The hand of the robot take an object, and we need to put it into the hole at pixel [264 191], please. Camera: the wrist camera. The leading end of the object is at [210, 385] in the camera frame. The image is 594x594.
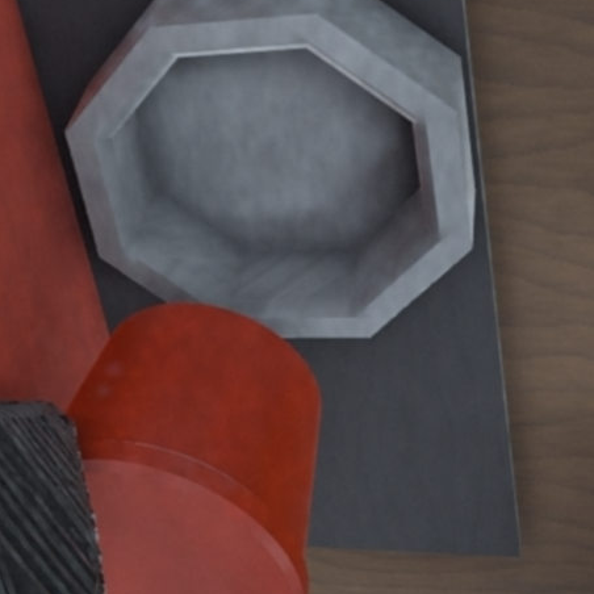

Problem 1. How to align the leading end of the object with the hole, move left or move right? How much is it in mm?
right, 0.4 mm

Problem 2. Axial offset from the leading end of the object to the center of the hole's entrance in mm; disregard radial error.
11.3 mm

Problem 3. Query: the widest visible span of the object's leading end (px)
226 px

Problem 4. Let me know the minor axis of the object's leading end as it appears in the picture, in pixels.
151 px

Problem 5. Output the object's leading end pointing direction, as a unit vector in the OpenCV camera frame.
[0.32, -0.56, 0.77]

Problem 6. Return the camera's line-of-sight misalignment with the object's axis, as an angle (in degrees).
48°

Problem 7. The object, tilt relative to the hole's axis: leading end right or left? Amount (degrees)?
right, 3°

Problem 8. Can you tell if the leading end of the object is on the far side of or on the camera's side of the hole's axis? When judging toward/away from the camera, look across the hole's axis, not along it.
far side

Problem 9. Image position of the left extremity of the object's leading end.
[104, 350]

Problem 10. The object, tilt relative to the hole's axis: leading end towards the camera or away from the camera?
towards

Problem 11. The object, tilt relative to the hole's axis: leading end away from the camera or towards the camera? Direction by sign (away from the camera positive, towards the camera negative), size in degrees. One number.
-3

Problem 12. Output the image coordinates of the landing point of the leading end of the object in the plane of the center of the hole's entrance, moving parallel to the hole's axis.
[224, 333]
